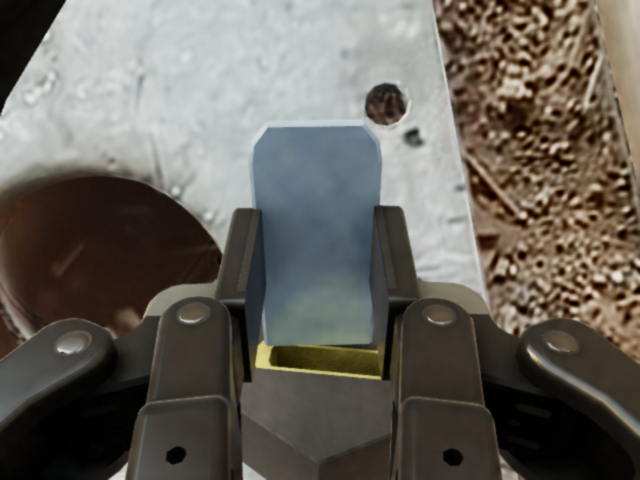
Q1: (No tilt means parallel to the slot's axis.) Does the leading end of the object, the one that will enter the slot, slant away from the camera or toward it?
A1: toward

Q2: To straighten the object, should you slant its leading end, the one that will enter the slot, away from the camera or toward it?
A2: away

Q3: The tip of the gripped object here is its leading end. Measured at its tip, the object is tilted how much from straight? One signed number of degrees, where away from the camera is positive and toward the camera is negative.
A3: -2.5°

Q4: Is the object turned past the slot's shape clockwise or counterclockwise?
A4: counterclockwise

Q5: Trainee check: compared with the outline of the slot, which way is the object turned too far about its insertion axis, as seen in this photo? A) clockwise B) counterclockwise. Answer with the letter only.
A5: B

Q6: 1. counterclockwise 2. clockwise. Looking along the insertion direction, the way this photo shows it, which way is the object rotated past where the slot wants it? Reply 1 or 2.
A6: 1

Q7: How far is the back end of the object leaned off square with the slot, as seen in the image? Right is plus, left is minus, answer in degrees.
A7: -1.6°

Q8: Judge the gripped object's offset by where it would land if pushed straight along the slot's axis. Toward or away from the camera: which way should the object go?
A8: Toward the camera

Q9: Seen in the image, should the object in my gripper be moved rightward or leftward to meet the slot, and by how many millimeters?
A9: Rightward, 3.8 mm

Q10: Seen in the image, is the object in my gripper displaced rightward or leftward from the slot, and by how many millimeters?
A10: Leftward, 3.8 mm

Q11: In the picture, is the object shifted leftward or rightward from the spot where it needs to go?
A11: It's shifted leftward.
